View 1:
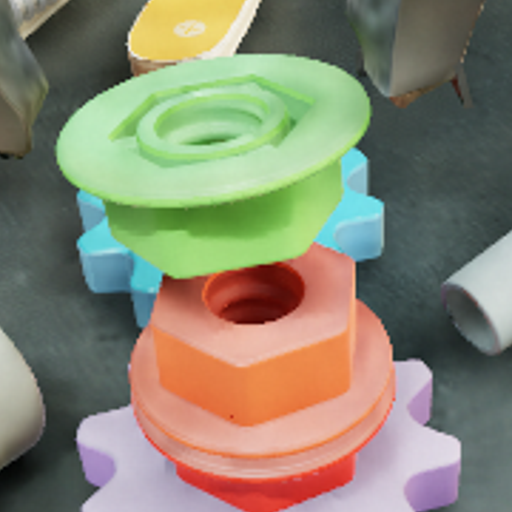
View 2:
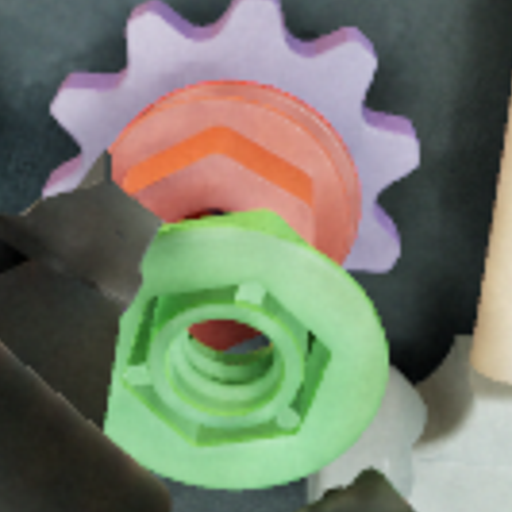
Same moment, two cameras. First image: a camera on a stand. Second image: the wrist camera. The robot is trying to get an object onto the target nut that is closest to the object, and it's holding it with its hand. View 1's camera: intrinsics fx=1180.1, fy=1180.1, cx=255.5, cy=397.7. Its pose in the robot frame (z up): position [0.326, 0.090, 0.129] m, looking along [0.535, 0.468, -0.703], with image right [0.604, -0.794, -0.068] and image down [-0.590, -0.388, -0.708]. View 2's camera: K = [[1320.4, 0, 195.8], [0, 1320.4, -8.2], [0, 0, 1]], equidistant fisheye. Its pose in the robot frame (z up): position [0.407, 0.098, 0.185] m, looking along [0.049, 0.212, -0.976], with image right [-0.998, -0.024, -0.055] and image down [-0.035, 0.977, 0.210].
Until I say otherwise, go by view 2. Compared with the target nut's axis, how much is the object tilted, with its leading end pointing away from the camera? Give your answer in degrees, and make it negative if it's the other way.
-7
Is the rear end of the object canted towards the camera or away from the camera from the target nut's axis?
away
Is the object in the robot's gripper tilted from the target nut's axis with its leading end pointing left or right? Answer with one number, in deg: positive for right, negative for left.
+3
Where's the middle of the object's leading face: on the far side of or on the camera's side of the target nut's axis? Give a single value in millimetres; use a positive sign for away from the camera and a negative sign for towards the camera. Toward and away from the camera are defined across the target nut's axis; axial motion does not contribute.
+0.4
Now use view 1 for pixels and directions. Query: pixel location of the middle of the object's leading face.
(228, 216)
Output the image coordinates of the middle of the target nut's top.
(254, 288)
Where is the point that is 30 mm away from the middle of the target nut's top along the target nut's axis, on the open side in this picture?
(235, 70)
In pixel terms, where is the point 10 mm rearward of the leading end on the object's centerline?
(214, 137)
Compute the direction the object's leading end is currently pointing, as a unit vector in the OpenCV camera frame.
[0.14, 0.78, 0.61]
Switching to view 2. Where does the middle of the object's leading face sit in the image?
(234, 306)
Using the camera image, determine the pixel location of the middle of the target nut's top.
(213, 257)
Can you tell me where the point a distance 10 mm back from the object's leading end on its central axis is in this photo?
(226, 356)
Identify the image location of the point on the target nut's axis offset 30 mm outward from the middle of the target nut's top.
(200, 374)
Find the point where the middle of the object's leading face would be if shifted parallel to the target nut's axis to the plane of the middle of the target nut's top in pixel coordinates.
(237, 262)
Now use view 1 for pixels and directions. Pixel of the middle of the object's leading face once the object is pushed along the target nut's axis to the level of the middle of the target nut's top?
(236, 300)
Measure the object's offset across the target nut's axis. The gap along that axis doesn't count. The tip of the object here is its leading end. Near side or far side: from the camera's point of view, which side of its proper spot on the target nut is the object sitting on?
Near side
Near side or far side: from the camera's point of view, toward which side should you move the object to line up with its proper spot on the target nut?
Far side
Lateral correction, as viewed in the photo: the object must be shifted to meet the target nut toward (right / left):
Right
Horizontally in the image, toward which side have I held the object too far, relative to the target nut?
The left.
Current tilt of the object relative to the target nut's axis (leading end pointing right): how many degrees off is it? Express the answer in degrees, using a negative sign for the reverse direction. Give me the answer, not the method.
+3
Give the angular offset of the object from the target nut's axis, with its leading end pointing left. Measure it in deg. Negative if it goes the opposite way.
-3
